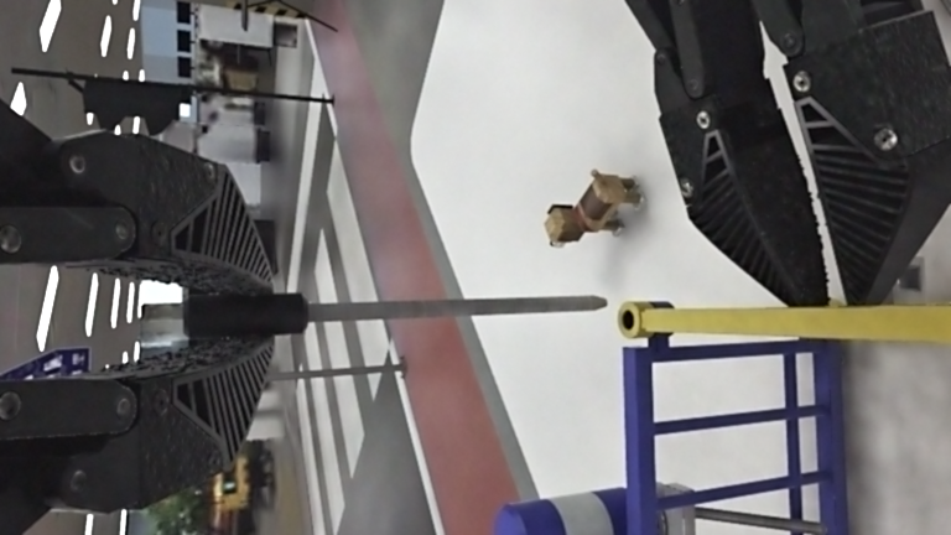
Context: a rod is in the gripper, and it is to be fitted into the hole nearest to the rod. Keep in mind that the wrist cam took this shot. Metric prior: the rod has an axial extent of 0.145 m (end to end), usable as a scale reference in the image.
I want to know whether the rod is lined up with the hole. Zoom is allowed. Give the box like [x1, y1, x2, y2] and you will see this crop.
[530, 220, 660, 350]
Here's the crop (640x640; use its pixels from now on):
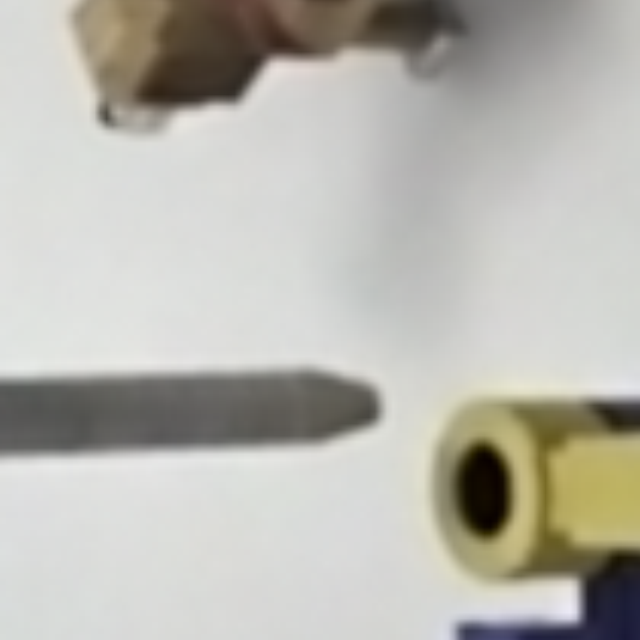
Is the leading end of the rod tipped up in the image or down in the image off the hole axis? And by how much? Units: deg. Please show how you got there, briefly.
Leading end at [370, 405]
30 mm back along its center line: [21, 417]
If it were straight, that would be at [23, 412]
The difference has a component of 5.0 px down in the image
At about 13.77 px/mm, that's 5.0 / 13.77 = 0.4 mm
Its rear end leans asin(0.4 / 30) = 1° that way, so its leading end points up in the image
Final answer: up, 1°
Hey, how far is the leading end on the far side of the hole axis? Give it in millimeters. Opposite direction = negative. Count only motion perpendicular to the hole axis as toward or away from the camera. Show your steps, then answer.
Leading end at [370, 405], hole at [482, 490]
Gap along the axis ≈ 6.5 mm
Pushed straight in, it lands at [441, 403]
Its miss has a component of 38.1 px away from the camera
Scale that way ≈ 7.88 px/mm
Offset = 38.1 / 7.88 = 4.8 mm
Final answer: 4.8
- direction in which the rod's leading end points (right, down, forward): [0.92, -0.01, 0.39]
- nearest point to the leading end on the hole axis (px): [411, 493]
